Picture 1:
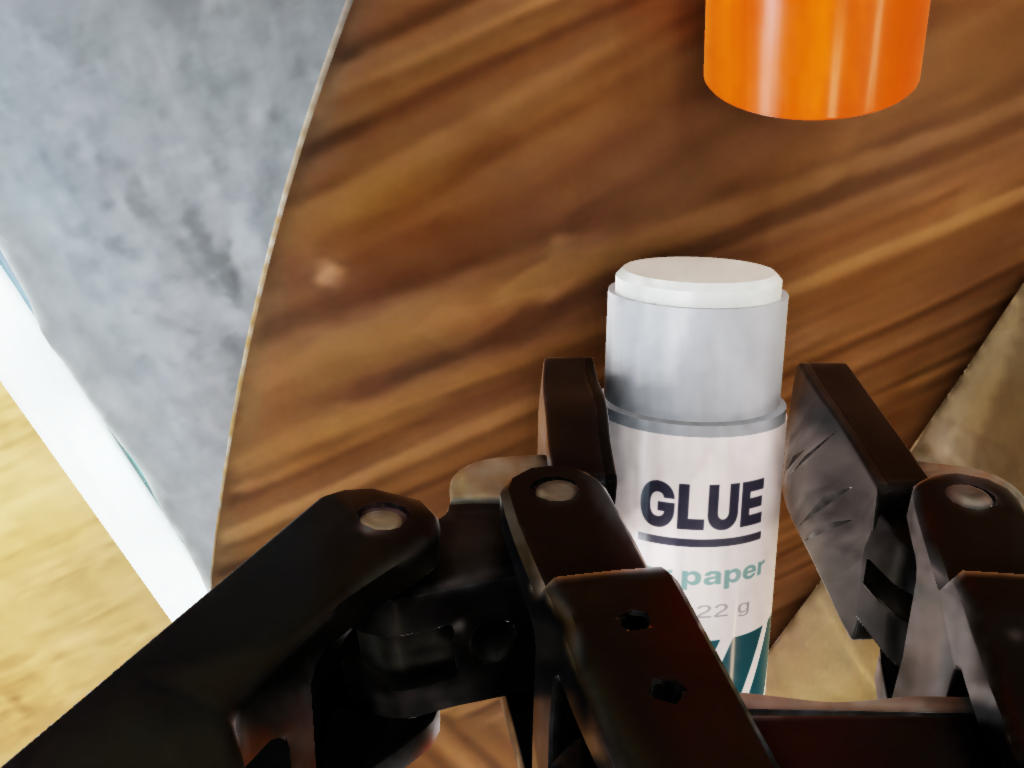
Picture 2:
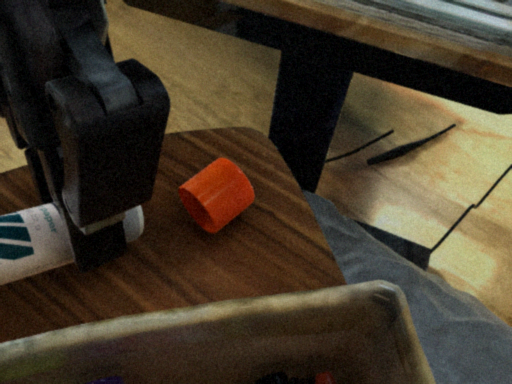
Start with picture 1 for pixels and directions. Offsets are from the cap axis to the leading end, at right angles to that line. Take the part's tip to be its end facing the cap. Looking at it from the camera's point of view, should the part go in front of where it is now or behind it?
behind

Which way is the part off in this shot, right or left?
It's off to the left.

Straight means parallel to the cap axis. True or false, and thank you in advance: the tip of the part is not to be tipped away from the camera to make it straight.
True
